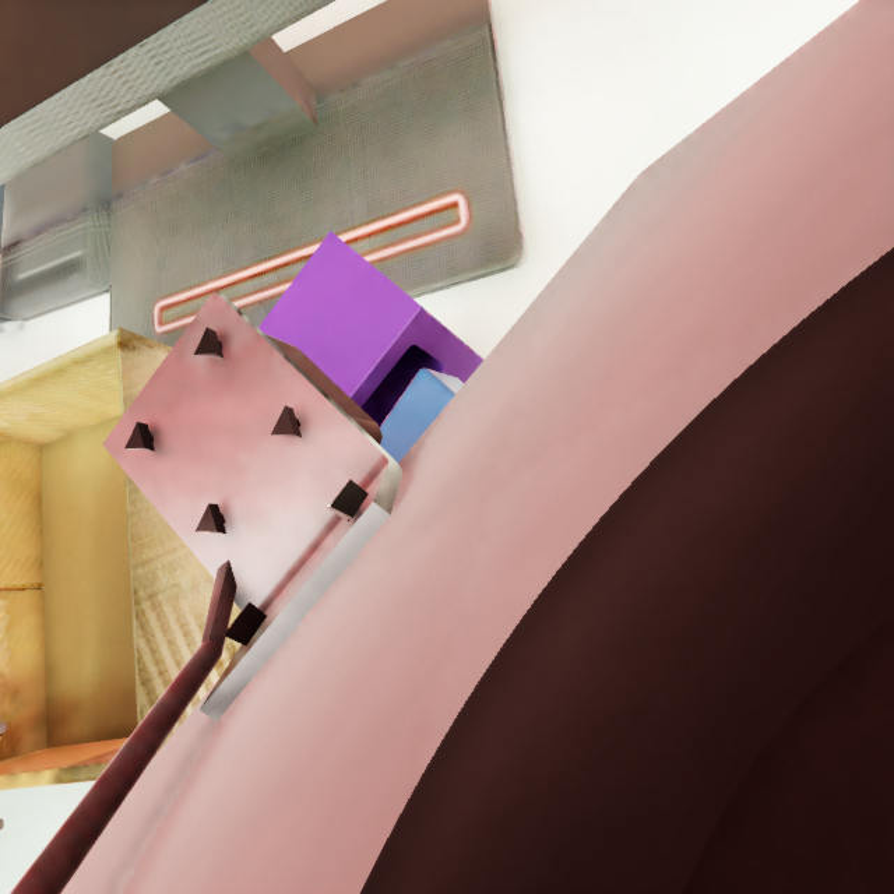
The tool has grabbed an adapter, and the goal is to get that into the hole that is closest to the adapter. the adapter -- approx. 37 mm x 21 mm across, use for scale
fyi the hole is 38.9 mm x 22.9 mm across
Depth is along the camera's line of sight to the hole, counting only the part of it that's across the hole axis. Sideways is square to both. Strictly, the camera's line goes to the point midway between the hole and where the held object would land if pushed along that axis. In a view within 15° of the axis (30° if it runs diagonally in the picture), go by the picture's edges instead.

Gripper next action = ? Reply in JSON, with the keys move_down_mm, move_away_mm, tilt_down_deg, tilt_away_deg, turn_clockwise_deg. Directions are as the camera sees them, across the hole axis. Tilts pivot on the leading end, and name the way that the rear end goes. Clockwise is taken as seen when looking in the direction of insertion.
{"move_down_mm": -0.3, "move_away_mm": -0.2, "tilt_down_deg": 0, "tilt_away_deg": 0, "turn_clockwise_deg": 8}
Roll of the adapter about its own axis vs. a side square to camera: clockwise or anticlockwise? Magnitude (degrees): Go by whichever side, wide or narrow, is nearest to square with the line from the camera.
anticlockwise, 18°
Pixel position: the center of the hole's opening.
(388, 406)
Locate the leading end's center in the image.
(400, 419)
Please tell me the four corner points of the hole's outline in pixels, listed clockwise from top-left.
(412, 342), (446, 366), (368, 462), (326, 451)
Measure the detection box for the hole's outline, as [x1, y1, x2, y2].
[326, 342, 446, 462]
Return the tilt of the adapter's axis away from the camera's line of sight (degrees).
62°
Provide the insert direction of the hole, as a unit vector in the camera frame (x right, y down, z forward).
[-0.67, -0.63, 0.40]
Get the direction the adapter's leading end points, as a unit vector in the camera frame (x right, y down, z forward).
[-0.67, -0.63, 0.40]
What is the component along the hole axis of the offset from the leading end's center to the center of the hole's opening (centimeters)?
0.58 cm
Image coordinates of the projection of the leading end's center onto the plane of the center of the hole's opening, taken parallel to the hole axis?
(388, 407)
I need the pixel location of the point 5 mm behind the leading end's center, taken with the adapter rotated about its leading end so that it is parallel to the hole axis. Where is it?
(411, 430)
